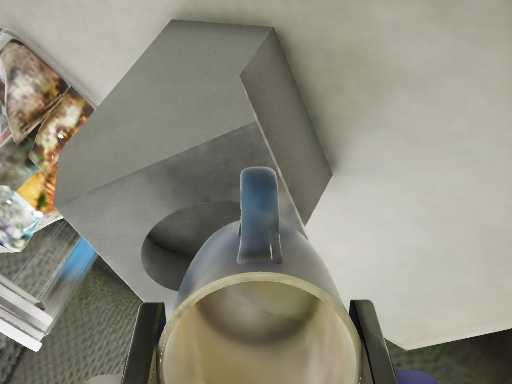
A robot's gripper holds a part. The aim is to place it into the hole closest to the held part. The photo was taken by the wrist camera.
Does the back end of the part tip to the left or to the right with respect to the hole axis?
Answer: Left
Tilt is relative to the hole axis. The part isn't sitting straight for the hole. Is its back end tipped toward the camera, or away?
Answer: Toward
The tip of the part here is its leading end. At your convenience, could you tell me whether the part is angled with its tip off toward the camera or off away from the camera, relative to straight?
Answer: Away
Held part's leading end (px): x=257, y=278
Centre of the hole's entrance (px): x=210, y=251
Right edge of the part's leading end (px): x=320, y=266
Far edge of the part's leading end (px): x=265, y=335
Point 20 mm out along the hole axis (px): x=217, y=287
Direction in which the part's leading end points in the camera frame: [-0.01, -0.25, 0.97]
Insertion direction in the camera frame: [-0.21, -0.66, 0.72]
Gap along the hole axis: 19 mm
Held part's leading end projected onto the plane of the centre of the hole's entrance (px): x=247, y=244
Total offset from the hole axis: 17 mm
